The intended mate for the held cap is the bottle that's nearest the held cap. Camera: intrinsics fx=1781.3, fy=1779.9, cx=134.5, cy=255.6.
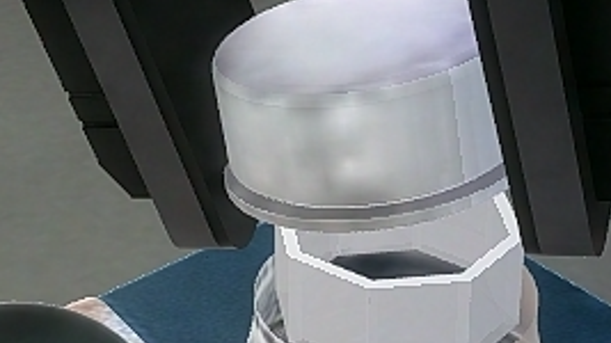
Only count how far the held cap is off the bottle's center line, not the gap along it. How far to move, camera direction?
1.3 mm away from the camera.
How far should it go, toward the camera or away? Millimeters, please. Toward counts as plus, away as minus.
-1.3 mm
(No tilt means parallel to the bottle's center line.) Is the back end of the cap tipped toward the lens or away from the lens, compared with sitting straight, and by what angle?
Away from the lens, 5°
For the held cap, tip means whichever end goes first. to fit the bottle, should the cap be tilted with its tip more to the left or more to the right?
left
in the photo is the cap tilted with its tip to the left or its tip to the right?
right
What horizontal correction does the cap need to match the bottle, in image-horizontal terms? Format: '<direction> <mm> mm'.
right 1.7 mm
